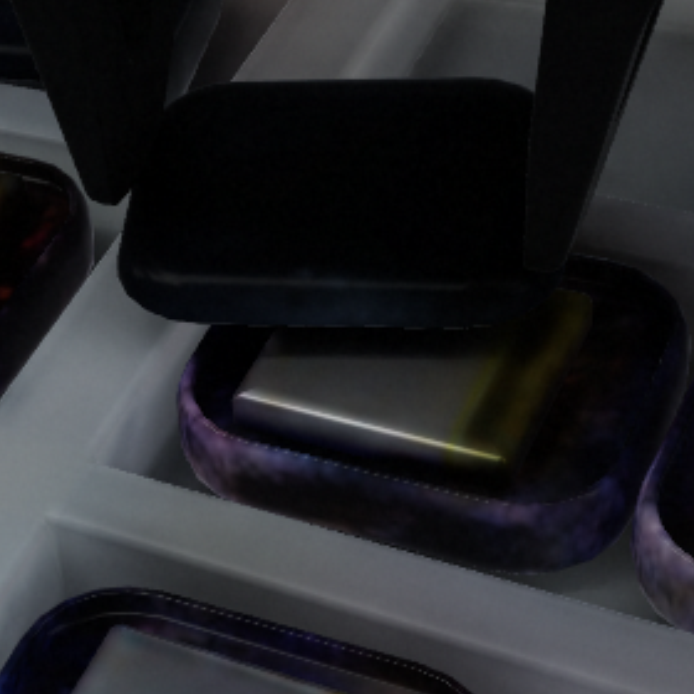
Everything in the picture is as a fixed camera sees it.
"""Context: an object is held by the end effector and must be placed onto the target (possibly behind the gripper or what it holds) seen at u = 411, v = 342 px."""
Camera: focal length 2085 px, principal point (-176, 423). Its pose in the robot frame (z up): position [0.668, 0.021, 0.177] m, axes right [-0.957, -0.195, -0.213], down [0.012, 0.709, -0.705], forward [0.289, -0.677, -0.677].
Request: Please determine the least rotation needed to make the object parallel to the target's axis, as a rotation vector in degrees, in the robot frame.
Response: [2, 1, 0]
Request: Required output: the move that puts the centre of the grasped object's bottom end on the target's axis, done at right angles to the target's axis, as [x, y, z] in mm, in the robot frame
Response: [-7.3, 17.6, 0.0]
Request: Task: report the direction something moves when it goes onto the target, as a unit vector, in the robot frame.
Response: [0.00, 0.00, -1.00]
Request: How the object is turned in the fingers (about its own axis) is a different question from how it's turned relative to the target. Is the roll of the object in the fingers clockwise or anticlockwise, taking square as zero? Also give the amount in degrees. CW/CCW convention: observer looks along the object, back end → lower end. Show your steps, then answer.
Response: Across its lower end, its midline runs from (129, 203) to (567, 202)
Square in the fingers, that would run from (138, 176) to (562, 231)
So it's rolled about 11° anticlockwise
Answer: anticlockwise, 11°
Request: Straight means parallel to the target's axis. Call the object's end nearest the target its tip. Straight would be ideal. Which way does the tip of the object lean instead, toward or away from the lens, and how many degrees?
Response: Away from the lens, 2°
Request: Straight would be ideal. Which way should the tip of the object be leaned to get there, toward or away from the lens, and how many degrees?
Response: Toward the lens, 2°
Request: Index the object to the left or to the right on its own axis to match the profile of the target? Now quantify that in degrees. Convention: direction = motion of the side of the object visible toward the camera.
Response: left, 18°
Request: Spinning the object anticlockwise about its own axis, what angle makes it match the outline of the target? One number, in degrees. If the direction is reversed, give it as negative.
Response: -18
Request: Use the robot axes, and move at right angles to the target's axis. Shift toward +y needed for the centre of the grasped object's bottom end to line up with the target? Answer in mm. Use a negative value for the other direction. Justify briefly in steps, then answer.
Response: Move to the right ≈ 6.6 mm, along [-1.00, -0.04, 0.00]
Move away from the viewer ≈ -17.9 mm, along [0.04, -1.00, 0.00]
y: 6.6 × -0.04 + -17.9 × -1.0 = 17.6 mm
Answer: 17.6
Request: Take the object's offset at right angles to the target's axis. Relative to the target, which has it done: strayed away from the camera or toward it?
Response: away
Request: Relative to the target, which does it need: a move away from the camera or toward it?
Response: toward
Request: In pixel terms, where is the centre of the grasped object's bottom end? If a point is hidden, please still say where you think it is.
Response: (341, 202)
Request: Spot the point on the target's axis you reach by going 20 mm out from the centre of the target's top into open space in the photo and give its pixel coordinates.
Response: (407, 191)
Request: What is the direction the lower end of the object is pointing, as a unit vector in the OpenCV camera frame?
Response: [0.21, 0.68, 0.70]
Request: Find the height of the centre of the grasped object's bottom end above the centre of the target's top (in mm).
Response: 4.5 mm
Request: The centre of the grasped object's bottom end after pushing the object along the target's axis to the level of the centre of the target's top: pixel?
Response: (343, 234)
